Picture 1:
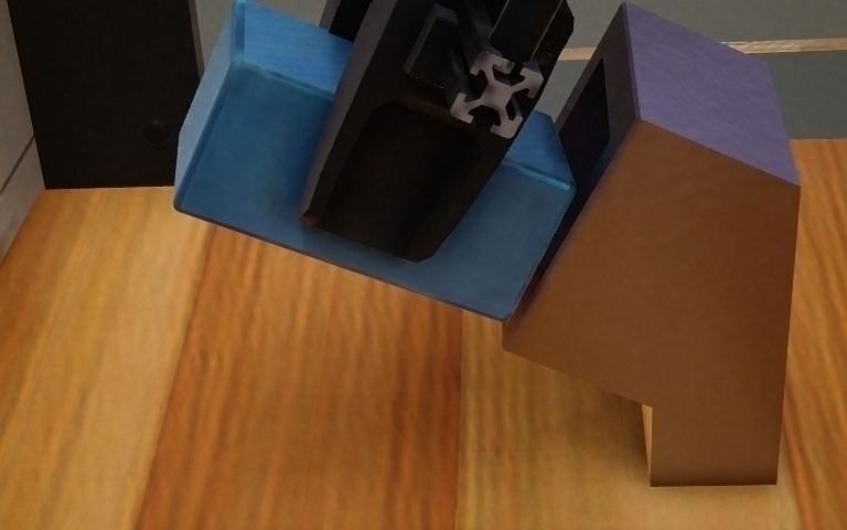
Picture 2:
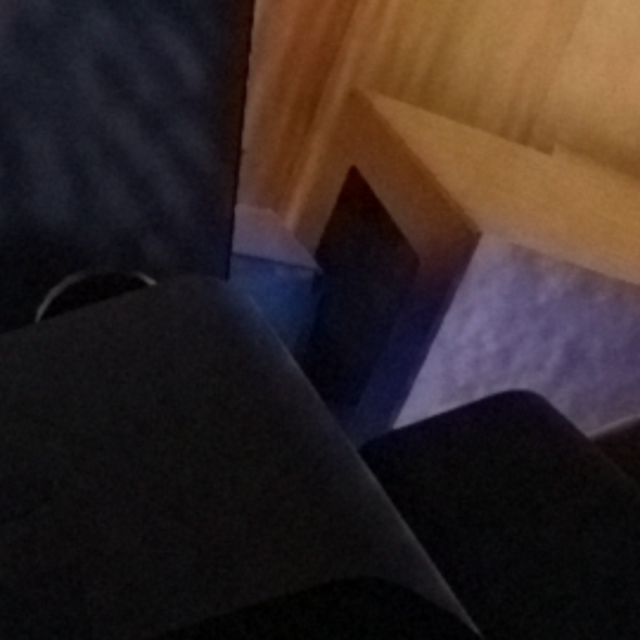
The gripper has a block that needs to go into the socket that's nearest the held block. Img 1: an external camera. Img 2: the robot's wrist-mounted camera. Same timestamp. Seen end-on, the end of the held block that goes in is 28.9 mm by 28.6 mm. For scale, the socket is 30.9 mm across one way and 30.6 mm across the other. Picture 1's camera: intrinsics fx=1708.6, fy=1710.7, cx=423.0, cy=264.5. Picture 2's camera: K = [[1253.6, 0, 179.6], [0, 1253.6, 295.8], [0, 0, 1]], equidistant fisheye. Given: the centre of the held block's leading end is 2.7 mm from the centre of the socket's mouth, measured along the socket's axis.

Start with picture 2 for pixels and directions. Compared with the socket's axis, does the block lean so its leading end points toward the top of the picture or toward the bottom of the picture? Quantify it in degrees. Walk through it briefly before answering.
Leading end at (271, 352)
10 mm back along its center line: (191, 337)
If it were straight, that would be at (193, 330)
The difference has a component of 7.0 px toward the bottom of the picture
At about 8.53 px/mm, that's 7.0 / 8.53 = 0.8 mm
Its back end leans asin(0.8 / 10) = 5° that way, so its leading end points toward the top of the picture
Answer: Up, 5°
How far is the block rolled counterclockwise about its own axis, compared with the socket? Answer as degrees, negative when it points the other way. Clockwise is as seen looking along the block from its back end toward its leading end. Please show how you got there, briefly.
Across its leading end, its midline runs from (242, 459) to (302, 238)
Matched to the socket, that would run from (239, 452) to (306, 243)
So it's rolled about 7° counterclockwise
Answer: 7
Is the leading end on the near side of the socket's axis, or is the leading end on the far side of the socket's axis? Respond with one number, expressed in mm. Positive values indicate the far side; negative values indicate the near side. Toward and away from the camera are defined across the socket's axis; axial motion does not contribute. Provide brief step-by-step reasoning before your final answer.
Picture 2: leading end at (271, 352), socket at (331, 329)
Picture 1: leading end at (532, 219), socket at (566, 165)
Let g be the gap along the axis, d the offset away from picture 2's camera, and s the offset downward in picture 2
s ≈ 4.4 mm
In picture 2 it looks 6.1 mm out along the axis: 0.94 g + 0.34 d - 0.01 s = 6.1
In picture 1 it looks 11.0 mm across the axis (down is positive): 1.0 d + 0.08 s = 11.0
Solving: g = 2.7 mm, d = 10.6 mm
Answer: 10.6
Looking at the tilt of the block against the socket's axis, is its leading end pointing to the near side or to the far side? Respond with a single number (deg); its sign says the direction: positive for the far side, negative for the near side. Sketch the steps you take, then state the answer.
If it were straight, the block would be seen about 73° from end-on
It's seen about 74° from end-on
Its back end leans 74 - 73 = 1° to the far side, so its leading end points to the near side
Answer: -1
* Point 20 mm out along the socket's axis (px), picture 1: (463, 122)
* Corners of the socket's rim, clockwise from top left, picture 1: (602, 55), (610, 139), (528, 279), (527, 188)
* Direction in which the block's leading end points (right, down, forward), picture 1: [0.91, 0.32, 0.27]
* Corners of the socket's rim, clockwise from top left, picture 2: (352, 161), (422, 261), (306, 517), (261, 380)
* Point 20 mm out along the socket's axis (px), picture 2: (162, 281)
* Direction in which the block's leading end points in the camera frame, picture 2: [0.96, 0.19, 0.20]
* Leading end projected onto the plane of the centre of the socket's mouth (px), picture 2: (292, 357)
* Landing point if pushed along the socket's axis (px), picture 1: (546, 225)
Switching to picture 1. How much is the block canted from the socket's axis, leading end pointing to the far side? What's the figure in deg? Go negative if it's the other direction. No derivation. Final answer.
5
